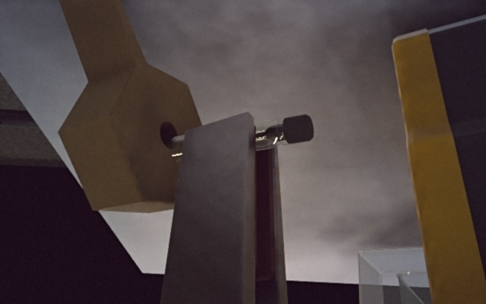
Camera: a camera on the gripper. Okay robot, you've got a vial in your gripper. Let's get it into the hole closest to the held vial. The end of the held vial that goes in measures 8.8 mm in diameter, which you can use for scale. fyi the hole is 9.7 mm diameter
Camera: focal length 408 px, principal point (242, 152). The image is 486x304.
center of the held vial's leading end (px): (177, 149)
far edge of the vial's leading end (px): (184, 147)
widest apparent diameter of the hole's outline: 28 px
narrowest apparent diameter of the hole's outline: 17 px
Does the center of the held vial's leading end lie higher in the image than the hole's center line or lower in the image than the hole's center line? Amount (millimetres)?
lower, 5.4 mm
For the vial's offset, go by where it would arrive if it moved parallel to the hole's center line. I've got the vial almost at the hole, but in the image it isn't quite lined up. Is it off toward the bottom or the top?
bottom
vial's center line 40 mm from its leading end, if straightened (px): (285, 124)
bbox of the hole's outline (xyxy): [160, 121, 177, 149]
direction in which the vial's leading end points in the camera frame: [-0.88, 0.13, 0.46]
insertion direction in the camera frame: [-0.88, 0.19, 0.44]
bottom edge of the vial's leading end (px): (179, 162)
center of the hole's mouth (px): (169, 135)
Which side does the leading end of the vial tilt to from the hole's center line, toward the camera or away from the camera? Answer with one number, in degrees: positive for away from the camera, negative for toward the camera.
2
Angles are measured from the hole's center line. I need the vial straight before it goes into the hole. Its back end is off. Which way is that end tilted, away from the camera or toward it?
Toward the camera.
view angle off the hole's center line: 55°
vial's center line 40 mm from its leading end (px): (285, 131)
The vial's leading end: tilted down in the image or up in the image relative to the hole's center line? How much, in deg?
up, 3°
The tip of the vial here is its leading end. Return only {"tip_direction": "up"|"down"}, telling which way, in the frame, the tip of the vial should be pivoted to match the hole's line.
{"tip_direction": "down"}
